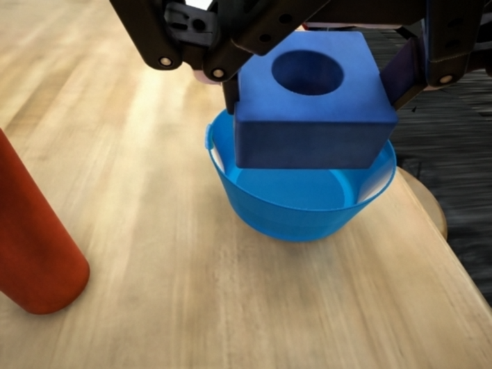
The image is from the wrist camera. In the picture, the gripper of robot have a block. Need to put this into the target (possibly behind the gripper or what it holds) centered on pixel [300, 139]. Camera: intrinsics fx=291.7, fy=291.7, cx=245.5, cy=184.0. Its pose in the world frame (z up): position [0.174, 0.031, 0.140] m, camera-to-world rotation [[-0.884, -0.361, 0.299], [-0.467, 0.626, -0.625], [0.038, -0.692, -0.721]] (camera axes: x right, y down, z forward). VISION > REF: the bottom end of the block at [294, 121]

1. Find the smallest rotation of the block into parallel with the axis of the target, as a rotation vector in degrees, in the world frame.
[9, 4, 0]

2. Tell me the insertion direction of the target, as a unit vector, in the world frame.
[0.00, 0.00, -1.00]

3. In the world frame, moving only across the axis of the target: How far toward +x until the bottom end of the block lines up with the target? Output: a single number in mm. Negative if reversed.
-6.0

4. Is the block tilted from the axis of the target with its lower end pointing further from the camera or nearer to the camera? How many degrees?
further, 10 degrees

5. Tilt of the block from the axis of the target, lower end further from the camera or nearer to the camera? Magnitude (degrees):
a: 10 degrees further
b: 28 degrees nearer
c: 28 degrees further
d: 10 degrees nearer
a

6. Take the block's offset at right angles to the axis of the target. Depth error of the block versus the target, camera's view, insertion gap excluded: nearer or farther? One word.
farther

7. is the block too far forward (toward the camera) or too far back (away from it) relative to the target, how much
too far back, 1.8 mm

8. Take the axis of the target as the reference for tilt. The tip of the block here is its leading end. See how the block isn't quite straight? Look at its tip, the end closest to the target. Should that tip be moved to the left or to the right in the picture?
Right

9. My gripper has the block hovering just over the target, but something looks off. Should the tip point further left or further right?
Further right.

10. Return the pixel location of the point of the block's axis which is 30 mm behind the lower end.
[303, 80]

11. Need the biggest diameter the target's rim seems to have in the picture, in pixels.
185 px

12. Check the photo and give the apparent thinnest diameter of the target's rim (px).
111 px

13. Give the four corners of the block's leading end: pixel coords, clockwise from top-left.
[233, 82], [343, 83], [371, 171], [232, 170]

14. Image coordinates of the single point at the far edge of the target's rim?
[308, 95]

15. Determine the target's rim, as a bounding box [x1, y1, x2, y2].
[212, 94, 393, 209]

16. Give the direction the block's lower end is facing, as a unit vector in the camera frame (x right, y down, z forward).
[-0.03, 0.56, 0.83]

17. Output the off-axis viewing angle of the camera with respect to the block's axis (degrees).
47 degrees

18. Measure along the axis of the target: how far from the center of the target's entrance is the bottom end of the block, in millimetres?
11.6 mm

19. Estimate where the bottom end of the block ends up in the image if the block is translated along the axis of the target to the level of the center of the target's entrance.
[292, 136]

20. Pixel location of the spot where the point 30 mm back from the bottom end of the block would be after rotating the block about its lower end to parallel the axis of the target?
[303, 75]

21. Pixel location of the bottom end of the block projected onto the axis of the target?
[303, 124]
